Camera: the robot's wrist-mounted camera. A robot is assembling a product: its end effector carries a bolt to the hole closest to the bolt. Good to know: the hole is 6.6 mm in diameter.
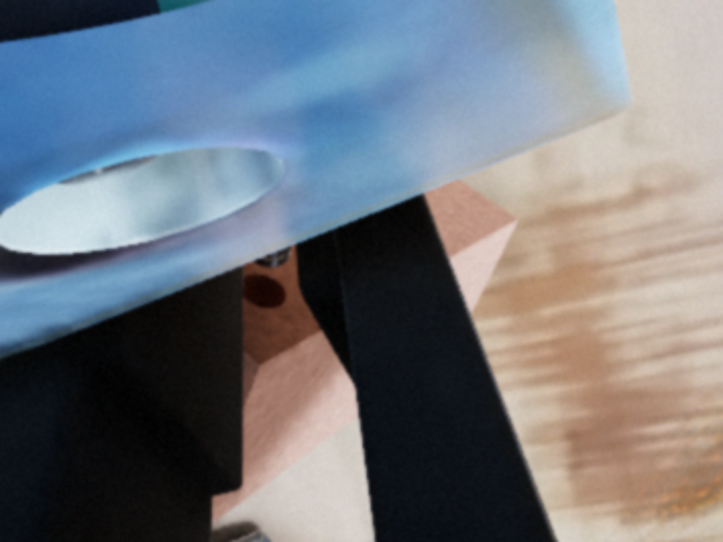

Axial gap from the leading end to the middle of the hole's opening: 2.3 mm
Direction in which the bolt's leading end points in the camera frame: [-0.08, 0.87, 0.49]
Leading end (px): [269, 257]
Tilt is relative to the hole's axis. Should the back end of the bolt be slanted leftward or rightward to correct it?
It should be slanted rightward.
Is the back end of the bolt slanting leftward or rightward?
It slants leftward.
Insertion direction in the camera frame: [-0.28, 0.86, 0.42]
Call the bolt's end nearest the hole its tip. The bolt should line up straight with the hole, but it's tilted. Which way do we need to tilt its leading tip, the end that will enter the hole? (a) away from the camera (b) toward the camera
b
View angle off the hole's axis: 51°
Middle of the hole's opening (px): [262, 290]
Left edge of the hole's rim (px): [239, 282]
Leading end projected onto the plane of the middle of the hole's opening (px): [264, 270]
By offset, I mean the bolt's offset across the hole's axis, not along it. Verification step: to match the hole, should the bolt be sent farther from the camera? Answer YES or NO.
NO
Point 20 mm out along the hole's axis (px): [307, 164]
